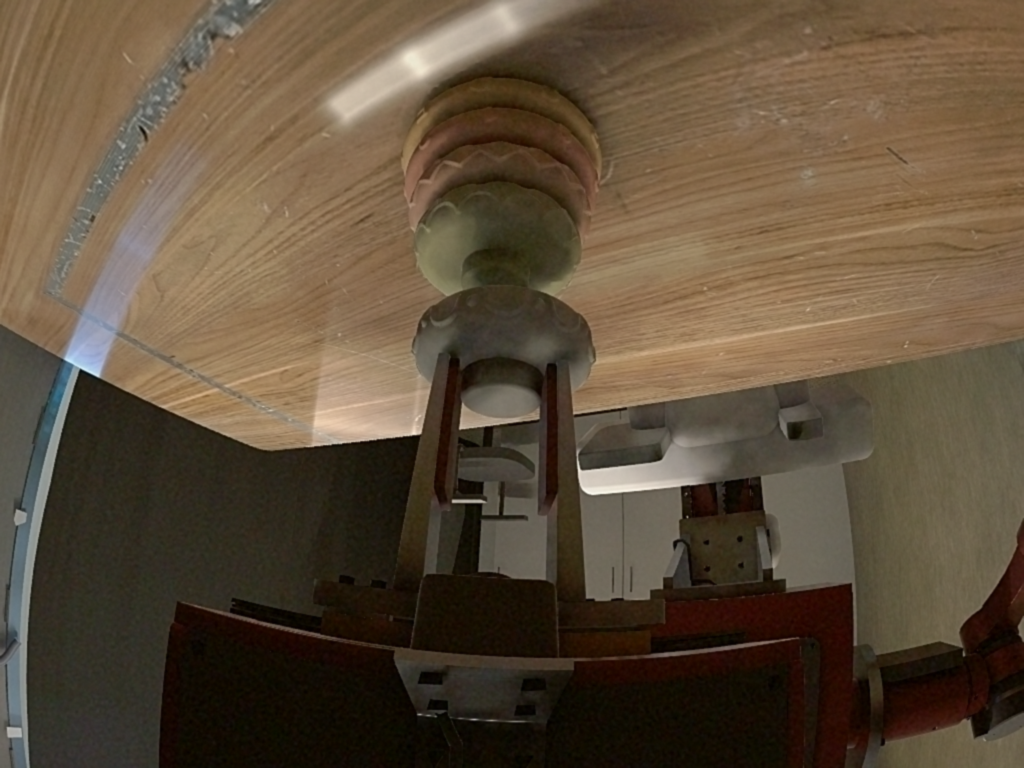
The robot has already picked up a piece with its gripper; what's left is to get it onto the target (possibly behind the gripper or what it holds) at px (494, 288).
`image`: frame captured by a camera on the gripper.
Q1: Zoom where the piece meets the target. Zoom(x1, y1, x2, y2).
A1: zoom(420, 200, 640, 420)
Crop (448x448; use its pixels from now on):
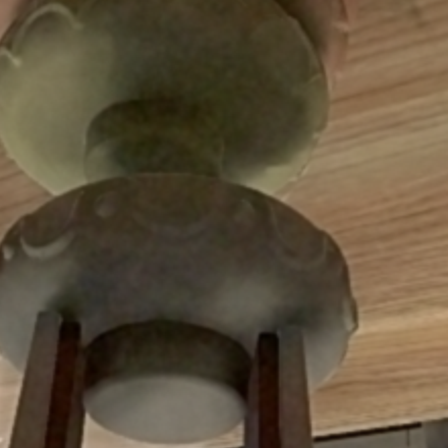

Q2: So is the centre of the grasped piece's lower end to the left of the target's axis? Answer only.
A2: No

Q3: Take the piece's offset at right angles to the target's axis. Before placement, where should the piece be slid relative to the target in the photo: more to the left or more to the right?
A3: It should be slid more to the left.

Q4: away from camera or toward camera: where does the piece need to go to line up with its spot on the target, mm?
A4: away from camera, 4.8 mm

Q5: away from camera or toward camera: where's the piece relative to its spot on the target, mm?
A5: toward camera, 4.8 mm

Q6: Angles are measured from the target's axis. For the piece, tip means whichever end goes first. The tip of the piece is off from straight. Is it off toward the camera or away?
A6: away

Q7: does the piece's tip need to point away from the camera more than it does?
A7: no

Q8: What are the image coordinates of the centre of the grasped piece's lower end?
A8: [172, 272]

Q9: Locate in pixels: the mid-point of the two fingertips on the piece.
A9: [167, 366]

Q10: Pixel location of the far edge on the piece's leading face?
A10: [165, 352]

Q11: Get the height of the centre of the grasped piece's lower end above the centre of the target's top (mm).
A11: 22.6 mm

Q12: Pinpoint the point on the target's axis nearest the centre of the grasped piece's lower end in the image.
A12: [142, 284]

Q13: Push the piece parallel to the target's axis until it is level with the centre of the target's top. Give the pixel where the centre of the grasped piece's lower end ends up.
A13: [179, 166]
